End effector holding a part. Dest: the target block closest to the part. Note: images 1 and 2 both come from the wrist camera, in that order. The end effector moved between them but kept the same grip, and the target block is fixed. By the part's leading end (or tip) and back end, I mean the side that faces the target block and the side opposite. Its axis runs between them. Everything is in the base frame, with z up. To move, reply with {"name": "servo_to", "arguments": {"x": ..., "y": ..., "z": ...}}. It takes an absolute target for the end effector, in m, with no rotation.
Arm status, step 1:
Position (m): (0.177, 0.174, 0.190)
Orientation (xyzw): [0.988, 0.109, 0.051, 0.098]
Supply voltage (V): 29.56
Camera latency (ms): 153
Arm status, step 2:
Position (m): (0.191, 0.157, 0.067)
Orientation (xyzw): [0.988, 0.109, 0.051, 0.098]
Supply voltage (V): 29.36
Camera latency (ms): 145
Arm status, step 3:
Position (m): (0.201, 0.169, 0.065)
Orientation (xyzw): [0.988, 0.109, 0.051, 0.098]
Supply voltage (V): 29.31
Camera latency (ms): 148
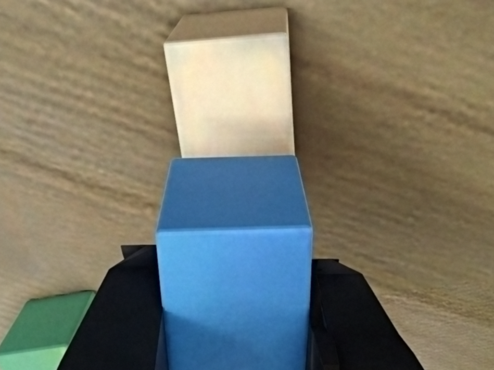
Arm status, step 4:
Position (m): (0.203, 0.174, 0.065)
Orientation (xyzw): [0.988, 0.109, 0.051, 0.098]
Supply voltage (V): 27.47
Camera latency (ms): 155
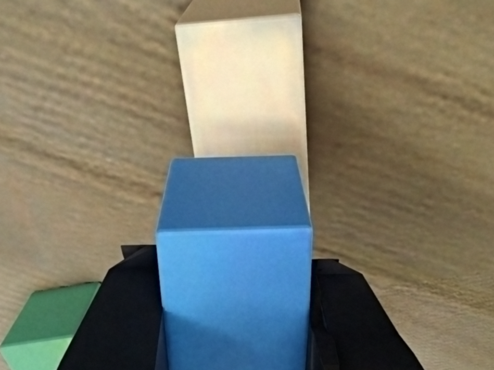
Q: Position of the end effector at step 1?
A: (0.177, 0.174, 0.190)
